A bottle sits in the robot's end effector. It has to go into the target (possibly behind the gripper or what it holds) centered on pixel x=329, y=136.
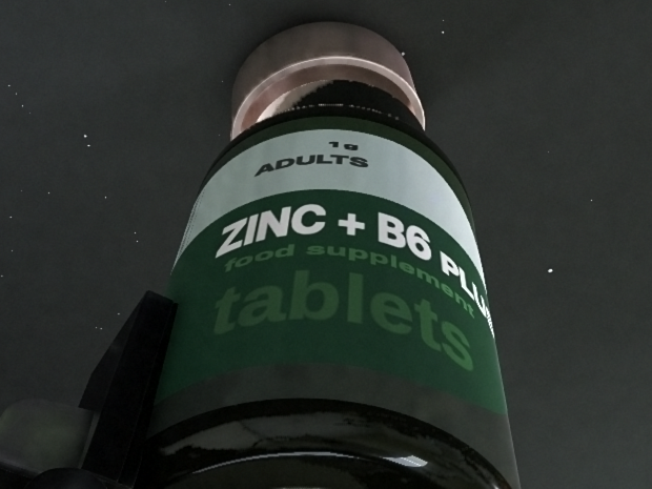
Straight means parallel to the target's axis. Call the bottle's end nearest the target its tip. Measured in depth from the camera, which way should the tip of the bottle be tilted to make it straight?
Toward the camera

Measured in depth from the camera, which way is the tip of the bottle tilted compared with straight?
Away from the camera

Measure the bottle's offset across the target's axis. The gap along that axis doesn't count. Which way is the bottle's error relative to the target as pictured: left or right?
Right

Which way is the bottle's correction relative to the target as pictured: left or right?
Left

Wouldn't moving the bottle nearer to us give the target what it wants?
No

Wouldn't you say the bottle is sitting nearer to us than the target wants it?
Yes

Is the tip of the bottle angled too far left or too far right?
Too far right

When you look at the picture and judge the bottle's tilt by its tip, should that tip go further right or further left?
The tip should go further left.

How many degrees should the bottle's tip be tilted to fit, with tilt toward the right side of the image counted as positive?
-7°
